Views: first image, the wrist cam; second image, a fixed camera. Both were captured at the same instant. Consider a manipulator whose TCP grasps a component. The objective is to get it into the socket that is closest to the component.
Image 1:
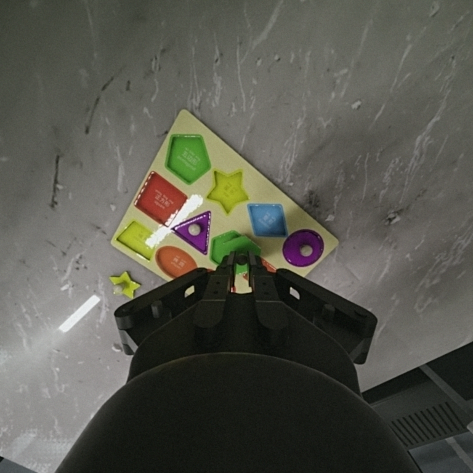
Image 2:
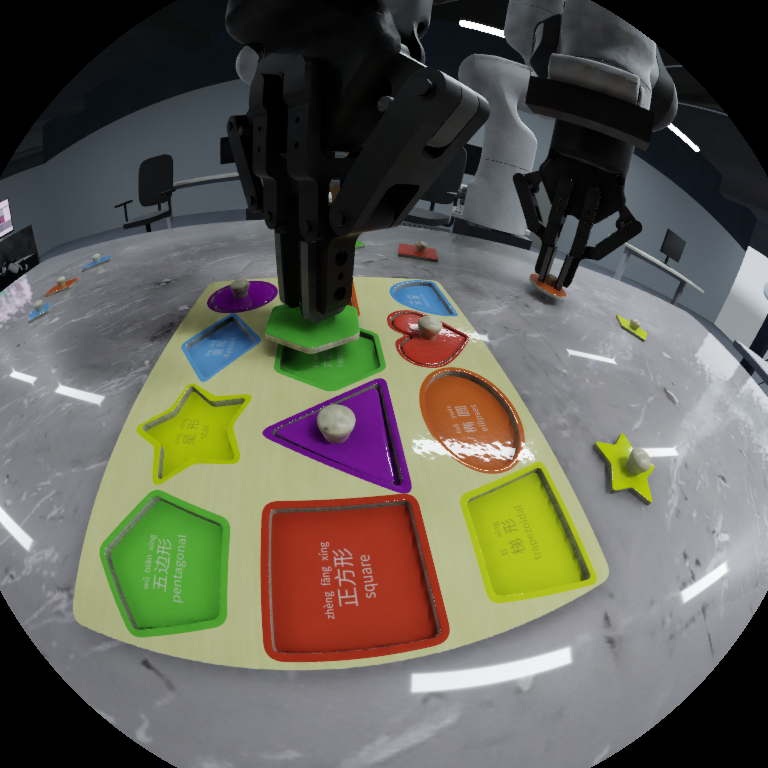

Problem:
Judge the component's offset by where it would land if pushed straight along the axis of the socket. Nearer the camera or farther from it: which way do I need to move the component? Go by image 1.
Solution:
Farther from it.

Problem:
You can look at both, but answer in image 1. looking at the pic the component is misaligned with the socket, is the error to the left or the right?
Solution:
to the right

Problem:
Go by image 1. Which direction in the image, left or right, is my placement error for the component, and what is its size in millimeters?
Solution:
Right, 12.3 mm
